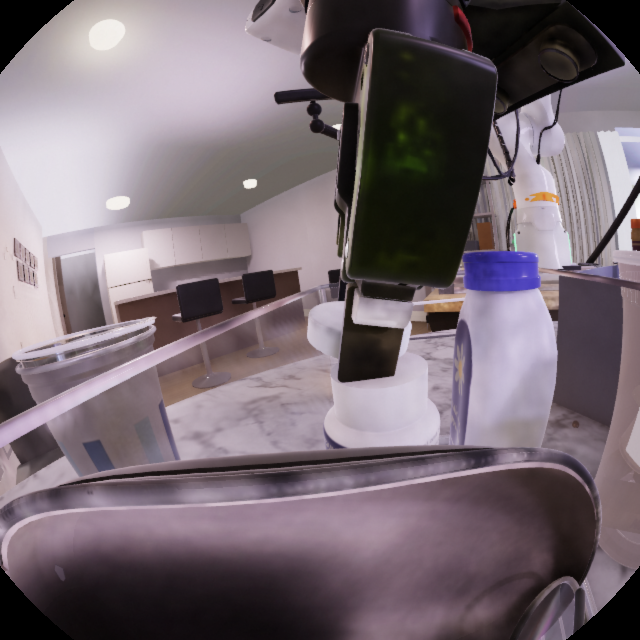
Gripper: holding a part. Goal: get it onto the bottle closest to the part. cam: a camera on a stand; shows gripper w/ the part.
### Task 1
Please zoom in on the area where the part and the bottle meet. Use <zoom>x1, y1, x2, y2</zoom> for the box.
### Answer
<zoom>270, 230, 470, 430</zoom>
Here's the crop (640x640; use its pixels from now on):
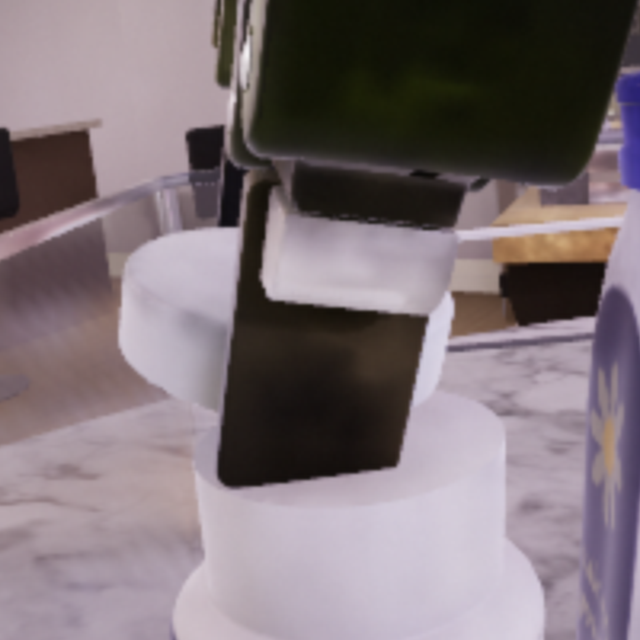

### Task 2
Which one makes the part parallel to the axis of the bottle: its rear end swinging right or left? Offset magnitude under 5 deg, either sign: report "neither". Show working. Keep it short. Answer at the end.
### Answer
Leading end at (280, 348)
10 mm back along its center line: (288, 283)
If it were straight, that would be at (272, 281)
The difference has a component of 15.6 px right
At about 7.05 px/mm, that's 15.6 / 7.05 = 2.2 mm
Its rear end leans asin(2.2 / 10) = 13° that way, so its leading end points left
=> Left

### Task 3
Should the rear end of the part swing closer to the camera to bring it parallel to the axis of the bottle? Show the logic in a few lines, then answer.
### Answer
If it were straight, the part would be seen about 74° from end-on
It's seen about 67° from end-on
Its rear end leans 74 - 67 = 7° closer to the camera, so its leading end points farther from the camera
=> No

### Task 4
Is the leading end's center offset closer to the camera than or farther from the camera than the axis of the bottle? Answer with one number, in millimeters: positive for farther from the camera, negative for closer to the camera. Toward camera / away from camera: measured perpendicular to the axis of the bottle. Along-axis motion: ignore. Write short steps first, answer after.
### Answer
Leading end at (280, 348), bottle at (348, 437)
Gap along the axis ≈ 8.4 mm
Pushed straight on, it lands at (286, 403)
Its miss has a component of 40.4 px farther from the camera
Scale that way ≈ 2.51 px/mm
Offset = 40.4 / 2.51 = 16.1 mm
=> 16.1

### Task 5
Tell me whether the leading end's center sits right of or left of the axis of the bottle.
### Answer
Left

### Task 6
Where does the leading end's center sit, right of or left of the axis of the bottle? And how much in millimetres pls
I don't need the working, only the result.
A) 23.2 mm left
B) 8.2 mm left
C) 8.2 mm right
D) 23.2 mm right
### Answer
B
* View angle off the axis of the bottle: 68 deg
